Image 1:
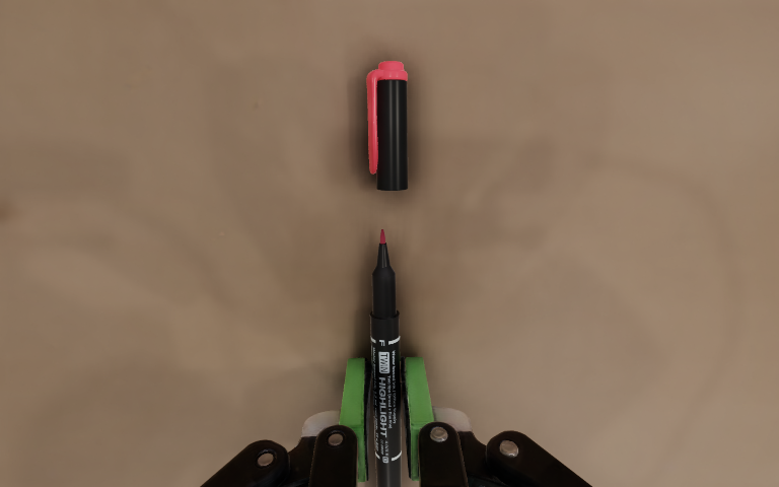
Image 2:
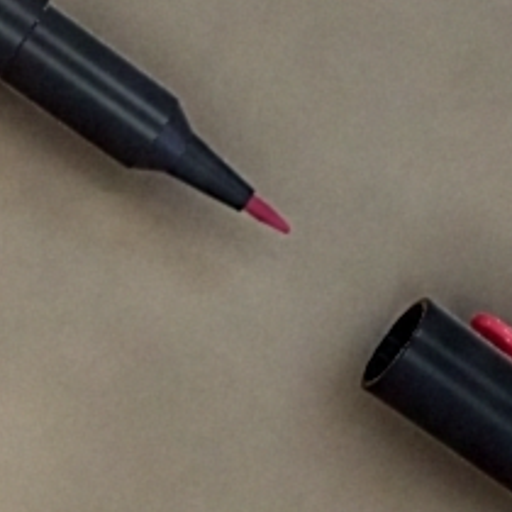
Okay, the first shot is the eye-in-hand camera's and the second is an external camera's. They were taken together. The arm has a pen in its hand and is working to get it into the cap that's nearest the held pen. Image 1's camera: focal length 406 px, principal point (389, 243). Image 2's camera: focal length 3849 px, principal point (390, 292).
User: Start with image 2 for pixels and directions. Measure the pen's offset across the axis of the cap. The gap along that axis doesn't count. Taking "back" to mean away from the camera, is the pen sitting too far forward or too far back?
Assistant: too far back

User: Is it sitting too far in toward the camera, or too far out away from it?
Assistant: Too far out away from it

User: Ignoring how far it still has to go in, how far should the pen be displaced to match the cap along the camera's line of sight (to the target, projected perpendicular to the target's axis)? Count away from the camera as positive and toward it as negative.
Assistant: -2 mm

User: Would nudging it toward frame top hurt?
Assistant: Yes

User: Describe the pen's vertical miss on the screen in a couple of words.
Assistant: Too far up

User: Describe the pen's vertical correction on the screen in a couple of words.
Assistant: Move it down
